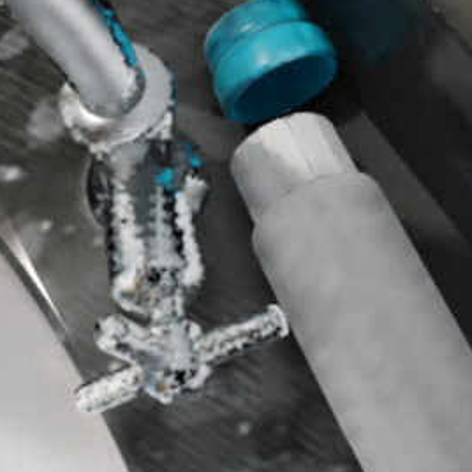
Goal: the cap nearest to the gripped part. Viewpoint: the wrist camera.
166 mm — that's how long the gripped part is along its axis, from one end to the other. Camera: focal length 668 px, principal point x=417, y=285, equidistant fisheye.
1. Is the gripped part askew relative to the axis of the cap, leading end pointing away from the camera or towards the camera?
Away
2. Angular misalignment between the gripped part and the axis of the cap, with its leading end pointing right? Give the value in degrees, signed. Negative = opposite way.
0
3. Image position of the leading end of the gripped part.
x=281, y=149
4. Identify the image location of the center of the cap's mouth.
x=284, y=89
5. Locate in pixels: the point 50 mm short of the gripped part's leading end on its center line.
x=354, y=290
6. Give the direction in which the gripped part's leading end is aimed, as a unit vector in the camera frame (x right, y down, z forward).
[-0.47, -0.85, 0.25]
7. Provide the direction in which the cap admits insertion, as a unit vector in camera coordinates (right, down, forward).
[-0.48, -0.88, 0.05]
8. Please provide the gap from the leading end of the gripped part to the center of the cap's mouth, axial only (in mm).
17.0 mm
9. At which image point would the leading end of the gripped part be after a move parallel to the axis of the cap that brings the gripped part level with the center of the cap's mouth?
x=257, y=103
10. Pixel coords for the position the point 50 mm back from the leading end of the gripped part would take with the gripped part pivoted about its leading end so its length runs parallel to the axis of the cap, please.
x=358, y=295
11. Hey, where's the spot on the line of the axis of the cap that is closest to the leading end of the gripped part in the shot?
x=308, y=134
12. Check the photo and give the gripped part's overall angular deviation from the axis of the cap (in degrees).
12°
